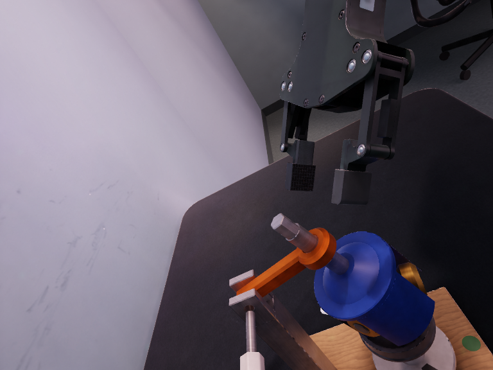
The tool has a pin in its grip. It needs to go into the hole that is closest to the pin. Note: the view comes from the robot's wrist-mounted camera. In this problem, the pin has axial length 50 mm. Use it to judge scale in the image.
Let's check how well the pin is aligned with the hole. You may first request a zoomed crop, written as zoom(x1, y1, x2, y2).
zoom(210, 270, 310, 370)
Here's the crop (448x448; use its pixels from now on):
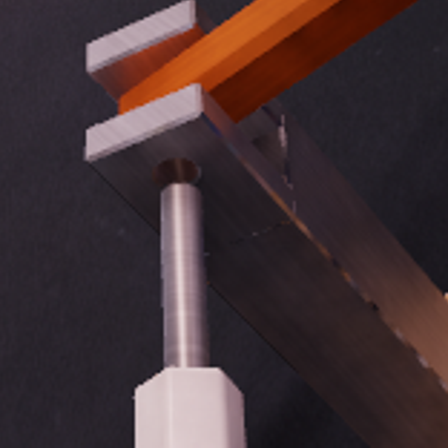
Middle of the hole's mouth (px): (176, 173)
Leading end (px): (180, 189)
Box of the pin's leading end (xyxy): [160, 178, 201, 200]
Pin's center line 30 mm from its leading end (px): (188, 403)
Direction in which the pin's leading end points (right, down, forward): [-0.03, -0.61, 0.79]
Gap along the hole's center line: 0.32 cm
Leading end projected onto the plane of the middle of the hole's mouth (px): (179, 170)
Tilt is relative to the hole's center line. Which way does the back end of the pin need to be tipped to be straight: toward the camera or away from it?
The back end needs to be tipped toward the camera.
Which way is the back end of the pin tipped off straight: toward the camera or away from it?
The back end is tipped away from the camera.
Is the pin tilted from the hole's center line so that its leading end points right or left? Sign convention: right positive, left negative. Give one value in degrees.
+1
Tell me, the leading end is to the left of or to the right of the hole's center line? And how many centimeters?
Right, 0.05 cm
